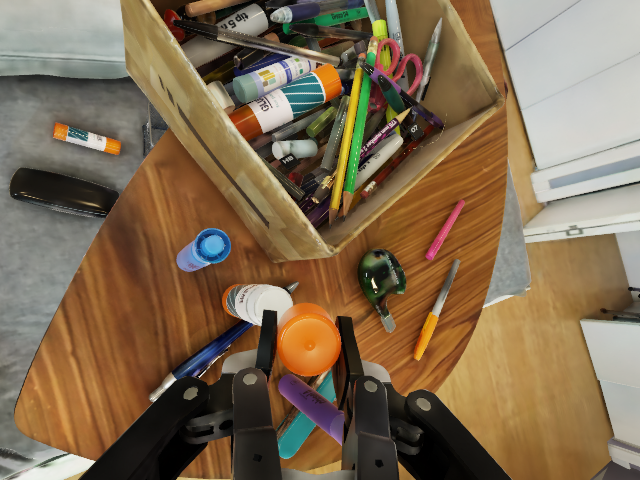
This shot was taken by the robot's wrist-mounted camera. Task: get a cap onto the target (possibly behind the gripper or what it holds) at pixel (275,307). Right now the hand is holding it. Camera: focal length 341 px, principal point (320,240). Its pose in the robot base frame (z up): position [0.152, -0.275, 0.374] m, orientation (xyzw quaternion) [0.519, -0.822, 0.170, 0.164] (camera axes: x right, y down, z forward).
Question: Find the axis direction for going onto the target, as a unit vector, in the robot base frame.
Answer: [0.00, 0.00, -1.00]
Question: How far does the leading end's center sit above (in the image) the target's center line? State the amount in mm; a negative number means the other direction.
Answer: -7.5
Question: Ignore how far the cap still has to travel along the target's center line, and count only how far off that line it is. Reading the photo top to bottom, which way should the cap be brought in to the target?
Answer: Toward the top
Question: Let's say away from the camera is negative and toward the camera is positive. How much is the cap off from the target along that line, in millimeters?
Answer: -5.2 mm
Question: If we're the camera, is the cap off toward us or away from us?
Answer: away from us
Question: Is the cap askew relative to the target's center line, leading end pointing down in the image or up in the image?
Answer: up
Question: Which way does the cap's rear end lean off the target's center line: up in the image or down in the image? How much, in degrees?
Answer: down, 12°
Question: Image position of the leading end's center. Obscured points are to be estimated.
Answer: (305,330)
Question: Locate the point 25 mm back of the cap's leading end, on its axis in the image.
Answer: (311,345)
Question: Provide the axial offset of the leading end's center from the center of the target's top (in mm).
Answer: 37.4 mm
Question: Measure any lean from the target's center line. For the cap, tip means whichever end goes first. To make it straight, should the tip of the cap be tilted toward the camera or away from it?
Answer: The tip should be tilted 16° toward the camera.
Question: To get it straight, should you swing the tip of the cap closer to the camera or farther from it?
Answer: closer
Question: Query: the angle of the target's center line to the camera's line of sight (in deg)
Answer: 20°
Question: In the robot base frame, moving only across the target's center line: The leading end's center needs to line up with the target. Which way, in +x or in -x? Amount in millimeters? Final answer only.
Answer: +x, 9.1 mm
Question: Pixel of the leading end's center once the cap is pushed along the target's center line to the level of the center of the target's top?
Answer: (279,322)
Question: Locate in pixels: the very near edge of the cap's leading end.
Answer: (278,321)
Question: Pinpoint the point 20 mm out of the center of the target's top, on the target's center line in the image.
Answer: (287,310)
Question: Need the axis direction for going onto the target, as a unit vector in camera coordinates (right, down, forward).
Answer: [-0.45, 0.11, 0.89]
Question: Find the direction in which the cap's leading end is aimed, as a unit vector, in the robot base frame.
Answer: [-0.04, -0.33, -0.94]
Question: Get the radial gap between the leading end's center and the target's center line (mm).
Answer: 9.2 mm
